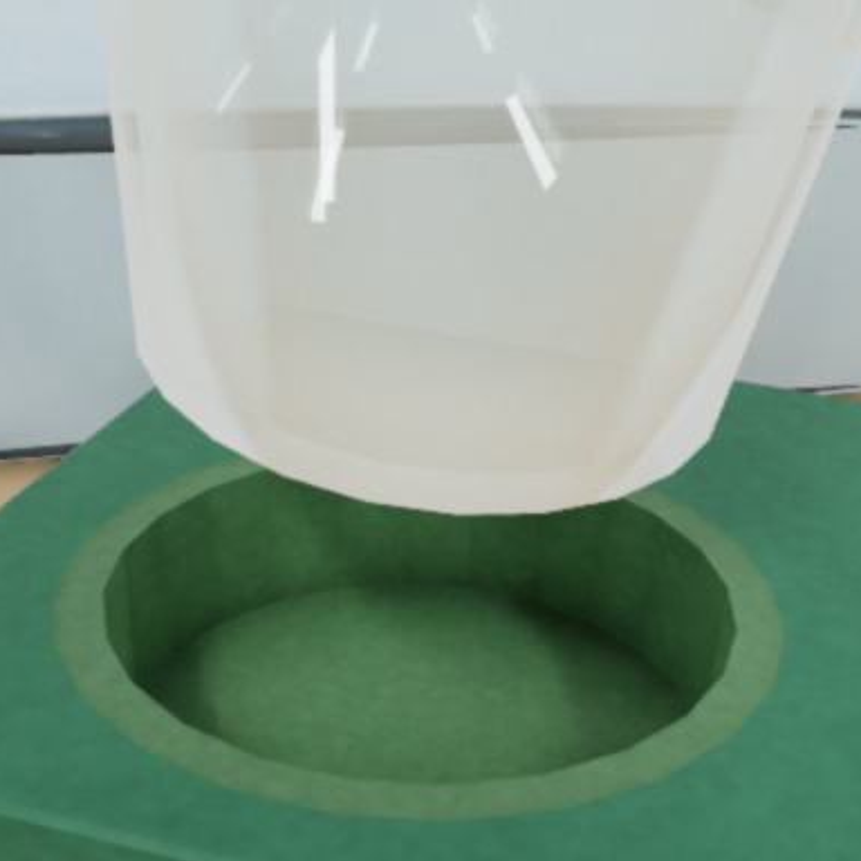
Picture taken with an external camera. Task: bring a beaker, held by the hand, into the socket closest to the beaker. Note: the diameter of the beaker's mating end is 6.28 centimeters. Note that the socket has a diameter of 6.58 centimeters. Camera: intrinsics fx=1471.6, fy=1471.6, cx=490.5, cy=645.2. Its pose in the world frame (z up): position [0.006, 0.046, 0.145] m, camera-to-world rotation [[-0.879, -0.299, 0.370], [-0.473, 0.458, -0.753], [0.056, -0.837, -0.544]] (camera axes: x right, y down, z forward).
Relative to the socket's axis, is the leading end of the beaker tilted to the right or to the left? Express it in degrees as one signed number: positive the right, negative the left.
-5
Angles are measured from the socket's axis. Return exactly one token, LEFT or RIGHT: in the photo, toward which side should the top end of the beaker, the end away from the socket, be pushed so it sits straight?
LEFT
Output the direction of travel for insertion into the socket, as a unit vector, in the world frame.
[0.00, 0.00, -1.00]
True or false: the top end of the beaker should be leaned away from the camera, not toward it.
True
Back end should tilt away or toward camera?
away
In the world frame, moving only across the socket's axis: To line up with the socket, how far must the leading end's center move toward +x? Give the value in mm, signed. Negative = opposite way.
-4.1
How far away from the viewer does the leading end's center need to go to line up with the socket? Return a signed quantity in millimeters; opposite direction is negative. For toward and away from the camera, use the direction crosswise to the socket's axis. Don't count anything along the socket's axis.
-8.9
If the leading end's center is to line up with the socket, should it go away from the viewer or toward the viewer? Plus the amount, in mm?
Toward, 8.9 mm
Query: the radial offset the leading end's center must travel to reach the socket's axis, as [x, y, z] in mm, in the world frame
[-4.1, 7.9, 0.0]
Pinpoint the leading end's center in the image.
(435, 338)
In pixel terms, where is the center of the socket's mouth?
(423, 589)
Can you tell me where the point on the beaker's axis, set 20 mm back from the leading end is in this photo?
(461, 149)
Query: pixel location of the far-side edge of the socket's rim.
(428, 452)
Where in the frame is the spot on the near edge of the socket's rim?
(415, 784)
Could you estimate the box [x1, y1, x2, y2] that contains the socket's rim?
[103, 452, 736, 784]
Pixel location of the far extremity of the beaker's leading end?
(443, 209)
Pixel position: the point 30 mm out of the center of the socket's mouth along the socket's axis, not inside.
(433, 318)
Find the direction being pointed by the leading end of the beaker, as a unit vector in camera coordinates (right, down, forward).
[-0.15, 0.74, 0.65]
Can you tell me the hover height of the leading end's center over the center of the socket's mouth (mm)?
24.5 mm
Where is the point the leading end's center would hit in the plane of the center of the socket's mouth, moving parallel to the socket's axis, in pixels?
(427, 548)
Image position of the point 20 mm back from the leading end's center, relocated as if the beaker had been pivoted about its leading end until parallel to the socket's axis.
(442, 137)
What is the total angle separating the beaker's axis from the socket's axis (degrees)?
10°
